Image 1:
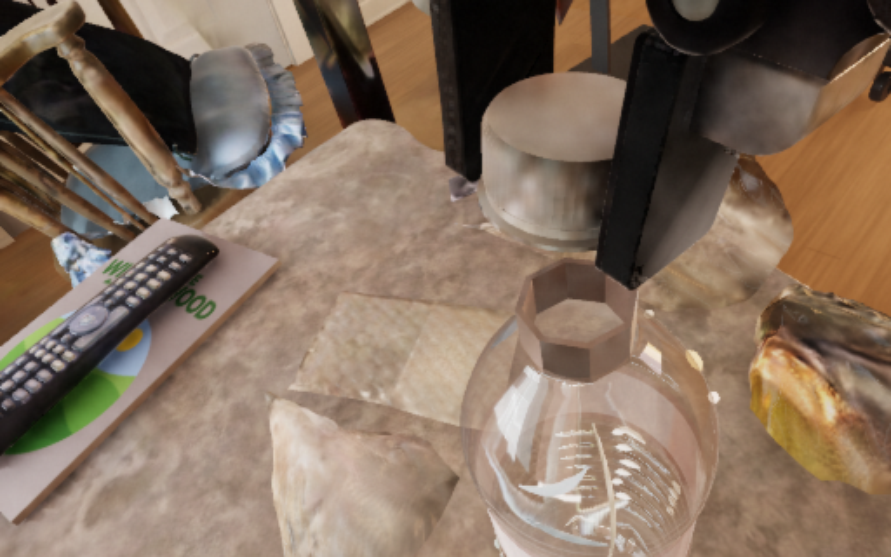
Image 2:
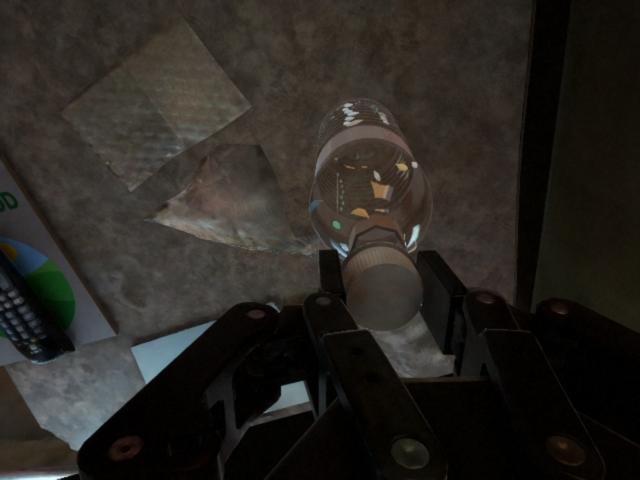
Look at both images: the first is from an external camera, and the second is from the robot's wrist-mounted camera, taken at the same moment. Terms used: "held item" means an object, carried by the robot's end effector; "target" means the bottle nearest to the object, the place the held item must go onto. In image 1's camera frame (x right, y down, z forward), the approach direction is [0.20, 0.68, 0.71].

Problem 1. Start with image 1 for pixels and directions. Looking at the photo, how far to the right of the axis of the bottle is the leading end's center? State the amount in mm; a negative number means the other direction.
-0.6
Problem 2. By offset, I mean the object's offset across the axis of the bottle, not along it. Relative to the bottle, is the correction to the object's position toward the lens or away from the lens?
Toward the lens
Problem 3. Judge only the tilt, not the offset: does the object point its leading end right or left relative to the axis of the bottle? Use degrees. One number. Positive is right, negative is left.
-7.8
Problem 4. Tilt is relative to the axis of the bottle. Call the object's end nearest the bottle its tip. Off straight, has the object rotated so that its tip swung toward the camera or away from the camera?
Toward the camera
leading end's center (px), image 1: [565, 193]
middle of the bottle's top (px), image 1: [575, 299]
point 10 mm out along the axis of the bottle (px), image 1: [573, 265]
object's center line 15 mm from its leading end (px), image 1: [573, 115]
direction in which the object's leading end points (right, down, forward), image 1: [0.06, 0.70, 0.71]
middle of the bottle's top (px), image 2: [377, 250]
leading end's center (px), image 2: [377, 278]
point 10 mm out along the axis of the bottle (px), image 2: [379, 262]
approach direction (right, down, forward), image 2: [0.03, -0.46, 0.89]
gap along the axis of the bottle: 25.1 mm
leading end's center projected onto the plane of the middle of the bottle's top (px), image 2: [372, 247]
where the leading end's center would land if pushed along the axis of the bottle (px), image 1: [572, 289]
